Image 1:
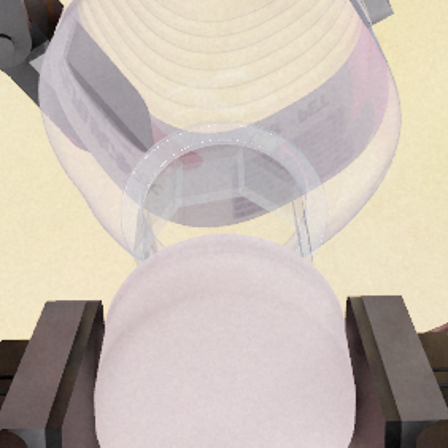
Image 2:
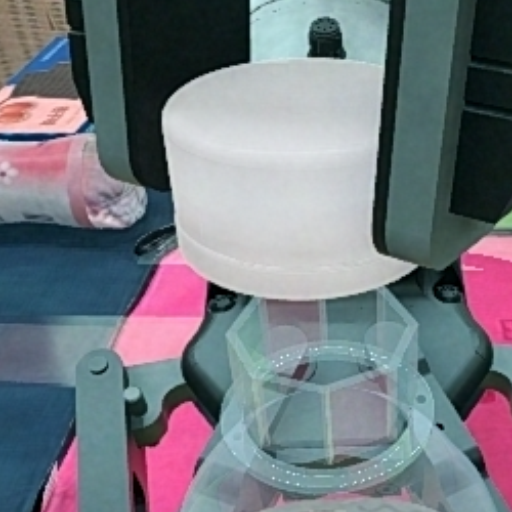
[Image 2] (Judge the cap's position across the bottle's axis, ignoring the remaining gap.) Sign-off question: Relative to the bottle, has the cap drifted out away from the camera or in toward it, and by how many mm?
In toward the camera, 1.2 mm
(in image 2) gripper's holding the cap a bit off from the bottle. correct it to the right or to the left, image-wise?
to the right
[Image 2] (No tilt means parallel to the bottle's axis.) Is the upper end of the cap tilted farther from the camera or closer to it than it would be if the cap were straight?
farther
